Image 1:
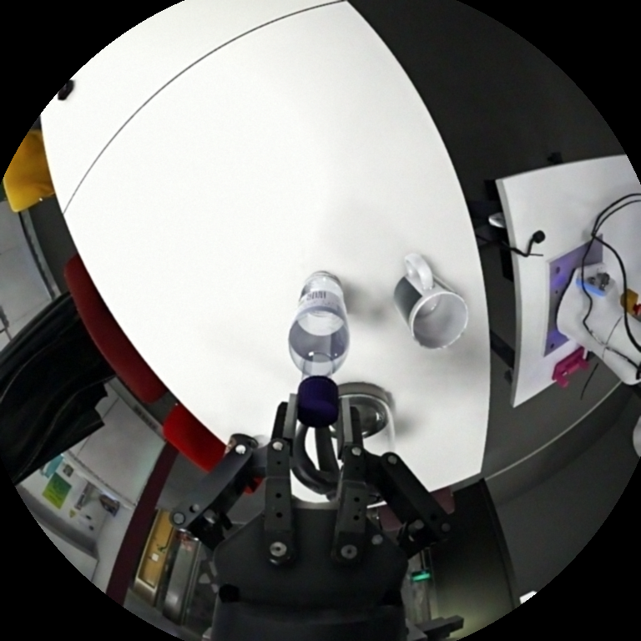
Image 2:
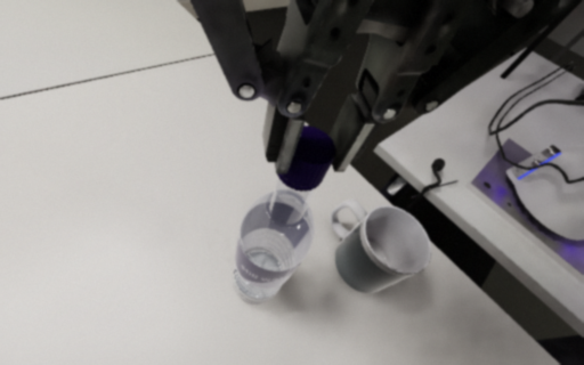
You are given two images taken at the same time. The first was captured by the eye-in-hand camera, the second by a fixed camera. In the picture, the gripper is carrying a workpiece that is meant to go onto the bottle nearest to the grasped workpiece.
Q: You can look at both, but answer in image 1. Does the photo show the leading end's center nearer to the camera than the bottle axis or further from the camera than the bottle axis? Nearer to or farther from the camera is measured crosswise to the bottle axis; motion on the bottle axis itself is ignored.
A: nearer
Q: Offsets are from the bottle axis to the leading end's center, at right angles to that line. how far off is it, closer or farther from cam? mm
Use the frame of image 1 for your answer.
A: closer, 5.6 mm
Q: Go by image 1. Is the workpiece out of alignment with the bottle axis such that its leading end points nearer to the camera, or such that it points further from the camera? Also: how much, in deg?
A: further, 0.8°
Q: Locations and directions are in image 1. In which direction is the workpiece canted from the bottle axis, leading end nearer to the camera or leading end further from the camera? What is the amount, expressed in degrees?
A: further, 0.8°
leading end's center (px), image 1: (318, 390)
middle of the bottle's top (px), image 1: (317, 366)
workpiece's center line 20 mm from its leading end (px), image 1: (317, 410)
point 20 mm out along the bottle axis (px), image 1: (316, 382)
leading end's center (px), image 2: (299, 171)
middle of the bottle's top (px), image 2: (287, 207)
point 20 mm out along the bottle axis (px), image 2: (293, 192)
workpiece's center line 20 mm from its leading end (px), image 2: (308, 149)
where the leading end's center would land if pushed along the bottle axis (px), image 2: (287, 200)
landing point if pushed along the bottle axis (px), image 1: (319, 361)
